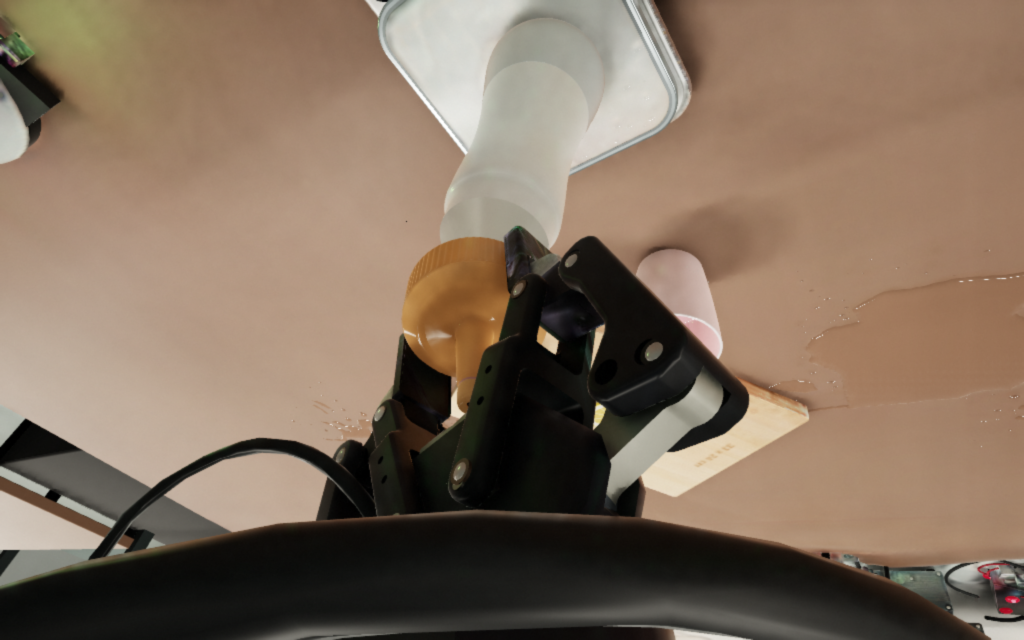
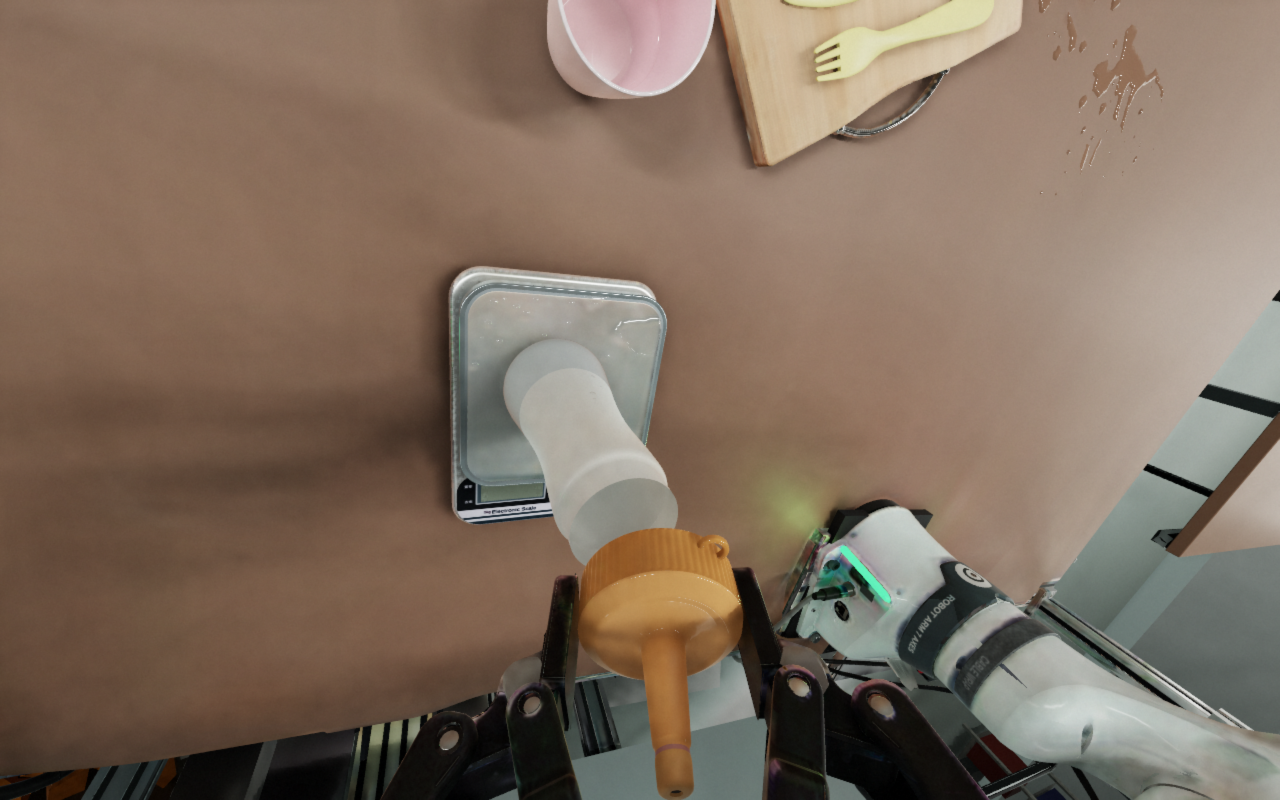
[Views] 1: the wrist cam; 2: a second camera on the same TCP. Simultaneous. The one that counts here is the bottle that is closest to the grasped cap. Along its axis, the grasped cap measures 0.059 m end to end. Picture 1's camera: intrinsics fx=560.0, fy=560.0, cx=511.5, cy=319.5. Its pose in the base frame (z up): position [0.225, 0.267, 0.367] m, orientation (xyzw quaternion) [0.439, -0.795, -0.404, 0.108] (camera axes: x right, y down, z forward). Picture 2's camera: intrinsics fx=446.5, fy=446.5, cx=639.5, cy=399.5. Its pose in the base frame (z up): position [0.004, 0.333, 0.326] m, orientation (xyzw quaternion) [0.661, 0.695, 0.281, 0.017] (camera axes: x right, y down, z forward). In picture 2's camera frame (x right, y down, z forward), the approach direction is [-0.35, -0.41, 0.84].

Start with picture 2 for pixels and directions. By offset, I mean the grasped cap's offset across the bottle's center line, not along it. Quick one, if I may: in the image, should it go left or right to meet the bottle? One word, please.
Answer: left

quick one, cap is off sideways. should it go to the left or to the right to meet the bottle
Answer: to the left

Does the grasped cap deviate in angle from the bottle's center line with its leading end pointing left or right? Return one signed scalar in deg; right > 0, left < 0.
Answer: +17

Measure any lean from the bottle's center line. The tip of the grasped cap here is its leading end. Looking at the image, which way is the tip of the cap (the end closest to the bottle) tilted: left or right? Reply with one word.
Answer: right

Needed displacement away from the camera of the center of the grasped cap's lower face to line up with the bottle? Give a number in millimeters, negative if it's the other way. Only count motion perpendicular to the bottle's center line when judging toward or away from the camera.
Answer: +0.1
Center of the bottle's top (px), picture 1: x=500, y=223
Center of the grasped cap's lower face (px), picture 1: x=476, y=298
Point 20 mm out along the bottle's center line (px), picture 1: x=490, y=253
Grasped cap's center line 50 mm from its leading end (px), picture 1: x=472, y=385
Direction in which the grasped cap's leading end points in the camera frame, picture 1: [-0.03, -0.57, 0.82]
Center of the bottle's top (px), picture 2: x=615, y=506
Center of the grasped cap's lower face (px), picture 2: x=657, y=584
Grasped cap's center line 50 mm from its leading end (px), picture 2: x=672, y=748
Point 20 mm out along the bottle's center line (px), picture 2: x=630, y=537
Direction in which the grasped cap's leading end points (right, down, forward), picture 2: [-0.04, -0.46, 0.89]
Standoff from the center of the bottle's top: 45.4 mm
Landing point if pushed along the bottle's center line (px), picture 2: x=617, y=505
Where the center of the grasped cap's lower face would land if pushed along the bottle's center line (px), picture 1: x=499, y=225
